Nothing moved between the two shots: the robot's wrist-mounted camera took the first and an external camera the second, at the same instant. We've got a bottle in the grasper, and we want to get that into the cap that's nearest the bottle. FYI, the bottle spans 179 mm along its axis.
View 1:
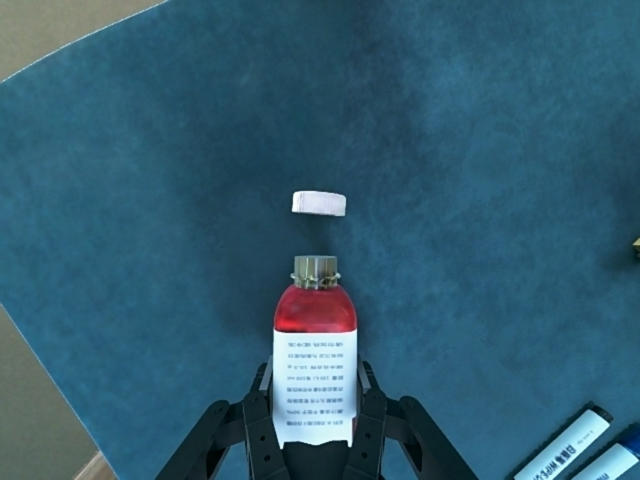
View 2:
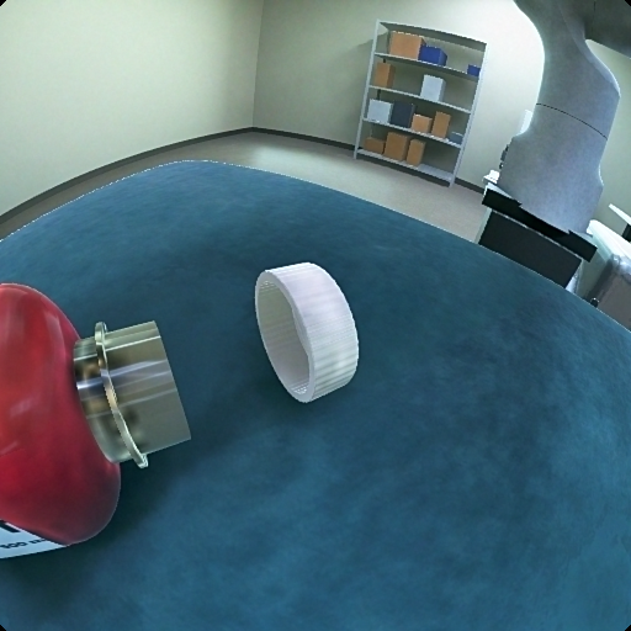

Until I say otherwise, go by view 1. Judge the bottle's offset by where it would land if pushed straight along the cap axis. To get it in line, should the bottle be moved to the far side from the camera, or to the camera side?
To the camera side, 2 mm.

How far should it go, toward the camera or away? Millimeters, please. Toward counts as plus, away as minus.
+2 mm

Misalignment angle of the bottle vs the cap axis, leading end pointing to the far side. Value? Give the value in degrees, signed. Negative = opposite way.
7
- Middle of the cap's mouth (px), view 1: [318, 213]
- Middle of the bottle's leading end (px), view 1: [315, 256]
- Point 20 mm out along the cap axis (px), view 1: [316, 239]
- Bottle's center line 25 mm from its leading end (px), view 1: [315, 288]
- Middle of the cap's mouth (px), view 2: [280, 338]
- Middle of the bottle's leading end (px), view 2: [169, 380]
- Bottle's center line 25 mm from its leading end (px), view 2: [84, 405]
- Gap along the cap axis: 34 mm
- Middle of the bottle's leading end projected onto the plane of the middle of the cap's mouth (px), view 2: [280, 344]
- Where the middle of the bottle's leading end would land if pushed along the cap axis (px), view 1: [319, 213]

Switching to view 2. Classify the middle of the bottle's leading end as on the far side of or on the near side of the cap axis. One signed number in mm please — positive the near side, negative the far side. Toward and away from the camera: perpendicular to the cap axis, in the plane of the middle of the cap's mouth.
-1

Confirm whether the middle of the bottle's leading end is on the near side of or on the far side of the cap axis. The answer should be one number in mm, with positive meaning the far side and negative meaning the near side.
1

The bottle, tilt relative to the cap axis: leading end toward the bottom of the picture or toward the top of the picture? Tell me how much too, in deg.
1 degree down
